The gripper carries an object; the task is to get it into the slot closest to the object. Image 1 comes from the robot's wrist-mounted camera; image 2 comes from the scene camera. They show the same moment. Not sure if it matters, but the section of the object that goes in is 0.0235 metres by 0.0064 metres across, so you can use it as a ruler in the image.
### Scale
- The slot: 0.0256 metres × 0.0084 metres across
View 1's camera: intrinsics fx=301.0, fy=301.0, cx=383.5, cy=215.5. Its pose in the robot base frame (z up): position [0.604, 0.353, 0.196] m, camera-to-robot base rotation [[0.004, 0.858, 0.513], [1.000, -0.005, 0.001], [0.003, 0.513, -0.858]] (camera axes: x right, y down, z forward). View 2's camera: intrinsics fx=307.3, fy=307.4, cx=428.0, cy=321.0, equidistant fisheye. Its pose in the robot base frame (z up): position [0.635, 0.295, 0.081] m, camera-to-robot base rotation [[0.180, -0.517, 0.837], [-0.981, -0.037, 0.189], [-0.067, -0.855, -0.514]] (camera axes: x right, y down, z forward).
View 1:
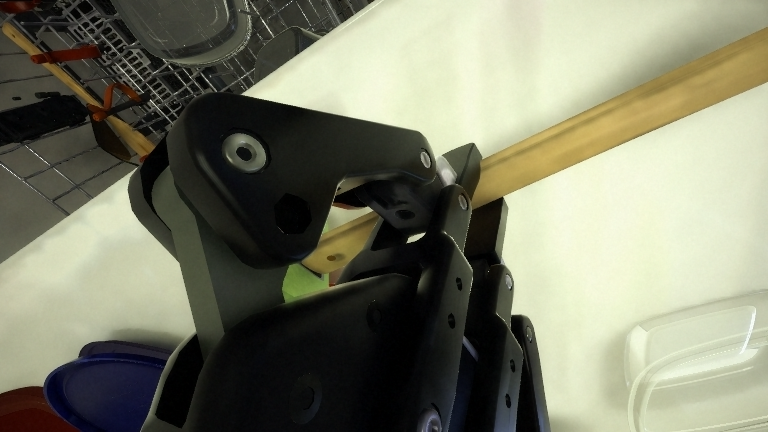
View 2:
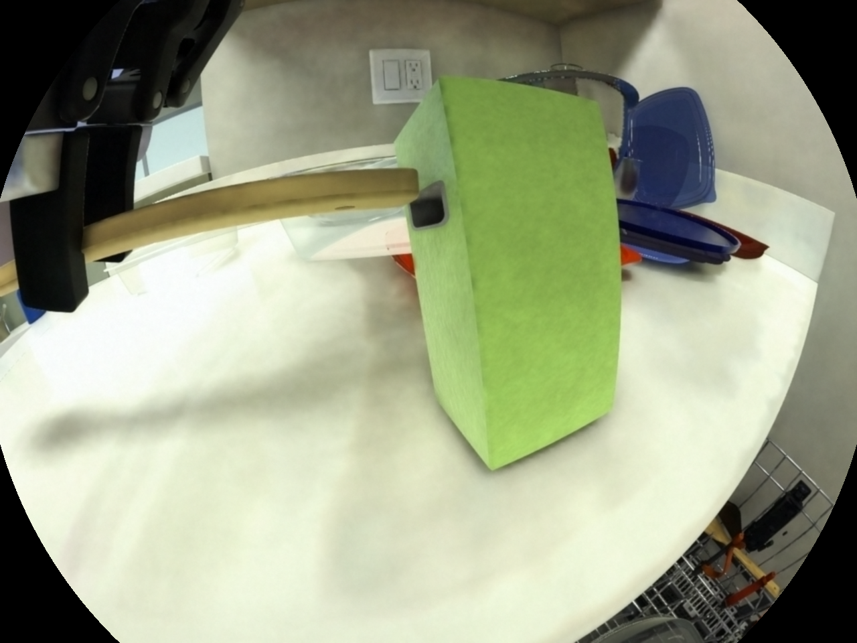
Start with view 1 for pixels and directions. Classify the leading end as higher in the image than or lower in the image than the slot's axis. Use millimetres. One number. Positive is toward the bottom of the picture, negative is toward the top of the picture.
0.2
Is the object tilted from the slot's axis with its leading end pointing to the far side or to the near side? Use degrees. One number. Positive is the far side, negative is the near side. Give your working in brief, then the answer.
If it were straight, the object would be seen about 59° from end-on
It's seen about 52° from end-on
Its tail end leans 59 - 52 = 7° to the near side, so its leading end points to the far side
Answer: 7
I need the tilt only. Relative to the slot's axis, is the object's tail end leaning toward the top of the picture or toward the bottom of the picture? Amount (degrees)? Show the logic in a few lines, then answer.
Leading end at [307, 262]
50 mm back along its center line: [388, 225]
If it were straight, that would be at [390, 221]
The difference has a component of 2.9 px toward the bottom of the picture
At about 2.12 px/mm, that's 2.9 / 2.12 = 1.4 mm
Its tail end leans asin(1.4 / 50) = 2° that way, so its leading end points toward the top of the picture
Answer: down, 2°
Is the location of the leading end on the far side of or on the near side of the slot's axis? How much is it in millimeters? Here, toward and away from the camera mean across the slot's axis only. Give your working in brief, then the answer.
View 1: leading end at [307, 262], slot at [307, 262]
View 2: leading end at [409, 190], slot at [424, 209]
Let g be the gap along the axis, d the offset away from view 1's camera, and s the offset downward in view 1
s ≈ 0.2 mm
In view 1 it looks 0.4 mm out along the axis: 0.85 g + 0.52 d = 0.4
In view 2 it looks -5.0 mm across the axis (down is positive): 0.77 d - 0.64 s = -5.0
Solving: g = 4.3 mm, d = -6.3 mm
Answer: near side, 6.3 mm
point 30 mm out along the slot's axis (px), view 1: [352, 239]
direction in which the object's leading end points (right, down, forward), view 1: [-0.84, 0.40, 0.36]
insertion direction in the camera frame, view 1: [-0.86, 0.44, 0.26]
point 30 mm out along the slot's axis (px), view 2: [302, 231]
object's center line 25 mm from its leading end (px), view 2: [298, 197]
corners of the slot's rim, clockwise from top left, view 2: [409, 200], [439, 183], [445, 221], [413, 229]
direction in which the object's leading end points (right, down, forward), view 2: [0.93, -0.15, 0.34]
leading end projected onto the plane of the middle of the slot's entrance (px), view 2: [427, 188]
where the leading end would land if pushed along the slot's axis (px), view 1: [301, 265]
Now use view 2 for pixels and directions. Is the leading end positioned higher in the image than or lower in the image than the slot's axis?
higher
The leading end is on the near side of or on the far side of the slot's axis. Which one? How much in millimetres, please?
near side, 3.7 mm
